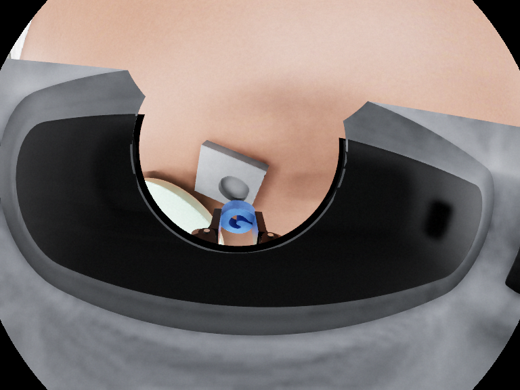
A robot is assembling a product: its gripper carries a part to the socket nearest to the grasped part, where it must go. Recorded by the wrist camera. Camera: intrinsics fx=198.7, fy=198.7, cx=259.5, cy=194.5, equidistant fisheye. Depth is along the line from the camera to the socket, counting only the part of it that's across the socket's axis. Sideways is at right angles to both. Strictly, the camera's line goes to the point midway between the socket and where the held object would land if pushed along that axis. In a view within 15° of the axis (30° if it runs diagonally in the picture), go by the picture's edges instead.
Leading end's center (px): [237, 212]
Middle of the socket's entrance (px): [233, 189]
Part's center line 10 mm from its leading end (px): [237, 219]
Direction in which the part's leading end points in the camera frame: [-0.07, -0.60, 0.79]
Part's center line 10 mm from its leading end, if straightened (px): [234, 219]
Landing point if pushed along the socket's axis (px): [248, 190]
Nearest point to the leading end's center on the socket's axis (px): [221, 210]
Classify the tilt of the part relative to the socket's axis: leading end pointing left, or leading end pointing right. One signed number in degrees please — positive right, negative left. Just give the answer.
-16
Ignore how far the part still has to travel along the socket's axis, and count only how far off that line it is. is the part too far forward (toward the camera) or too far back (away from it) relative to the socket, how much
too far forward, 8 mm
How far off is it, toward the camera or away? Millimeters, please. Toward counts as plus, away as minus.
+8 mm
